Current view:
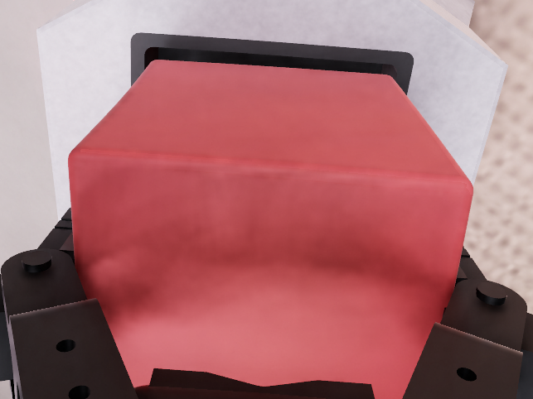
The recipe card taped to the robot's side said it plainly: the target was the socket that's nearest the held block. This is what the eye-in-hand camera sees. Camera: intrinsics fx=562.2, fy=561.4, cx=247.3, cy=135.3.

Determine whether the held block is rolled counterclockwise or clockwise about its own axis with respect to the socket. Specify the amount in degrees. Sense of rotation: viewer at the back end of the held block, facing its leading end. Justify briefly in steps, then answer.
Across its leading end, its midline runs from (148, 168) to (376, 184)
Matched to the socket, that would run from (148, 167) to (376, 184)
So it's rolled about 0°
=> 0 deg
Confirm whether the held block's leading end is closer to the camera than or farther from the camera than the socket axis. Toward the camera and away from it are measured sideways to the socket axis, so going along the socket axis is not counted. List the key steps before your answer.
Leading end at (261, 176), socket at (260, 165)
Gap along the axis ≈ 9.5 mm
Pushed straight in, it lands at (262, 161)
Its miss has a component of 4.8 px closer to the camera
Scale that way ≈ 2.65 px/mm
Offset = 4.8 / 2.65 = 1.8 mm
=> Closer
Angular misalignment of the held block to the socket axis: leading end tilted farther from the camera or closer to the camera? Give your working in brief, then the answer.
Leading end at (261, 176)
50 mm back along its center line: (259, 269)
If it were straight, that would be at (254, 288)
The difference has a component of 18.0 px closer to the camera
At about 3.35 px/mm, that's 18.0 / 3.35 = 5.4 mm
Its back end leans asin(5.4 / 50) = 6° that way, so its leading end points farther from the camera
=> Farther
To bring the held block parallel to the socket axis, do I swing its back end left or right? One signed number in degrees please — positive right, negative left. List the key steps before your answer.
Leading end at (261, 176)
50 mm back along its center line: (259, 269)
If it were straight, that would be at (254, 288)
The difference has a component of 3.2 px right
At about 4.35 px/mm, that's 3.2 / 4.35 = 0.7 mm
Its back end leans asin(0.7 / 50) = 1° that way, so its leading end points left
=> -1
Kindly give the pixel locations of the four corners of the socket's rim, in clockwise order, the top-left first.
(141, 45), (398, 64), (359, 266), (147, 248)
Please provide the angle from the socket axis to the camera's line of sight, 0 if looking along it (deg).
30 deg
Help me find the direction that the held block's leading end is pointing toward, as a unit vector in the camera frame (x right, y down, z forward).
[0.04, -0.36, 0.93]
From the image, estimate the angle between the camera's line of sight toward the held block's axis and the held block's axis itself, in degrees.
25 deg
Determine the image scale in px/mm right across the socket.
3.1
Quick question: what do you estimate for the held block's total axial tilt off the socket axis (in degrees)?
6 deg
